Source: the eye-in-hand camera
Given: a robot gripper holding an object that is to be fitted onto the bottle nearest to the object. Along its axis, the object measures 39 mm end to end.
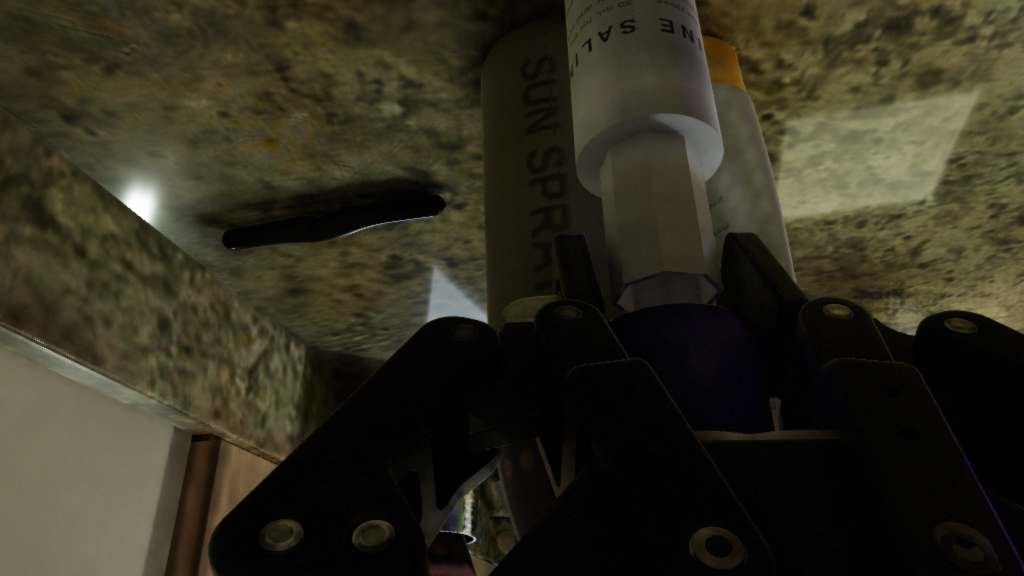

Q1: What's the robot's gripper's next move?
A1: Swing the object's tail end 5 degrees to the far side, pivoting on its leading end. Move the object 0.5 mm right and 2.0 mm to the near side. Then guide it straight on.
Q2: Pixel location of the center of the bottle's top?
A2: [666, 297]
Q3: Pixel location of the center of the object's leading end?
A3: [670, 344]
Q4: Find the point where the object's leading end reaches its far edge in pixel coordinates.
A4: [674, 379]
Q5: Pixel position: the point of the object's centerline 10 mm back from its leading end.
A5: [675, 387]
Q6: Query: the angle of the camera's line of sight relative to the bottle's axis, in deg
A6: 64
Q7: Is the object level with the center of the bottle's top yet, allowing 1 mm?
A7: No
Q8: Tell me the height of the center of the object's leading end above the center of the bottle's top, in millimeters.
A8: 10.2
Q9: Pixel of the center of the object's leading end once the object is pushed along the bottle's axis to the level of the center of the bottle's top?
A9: [664, 301]
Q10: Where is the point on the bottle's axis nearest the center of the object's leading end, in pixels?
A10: [672, 340]
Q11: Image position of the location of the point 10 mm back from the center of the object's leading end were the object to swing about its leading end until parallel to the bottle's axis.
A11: [675, 389]
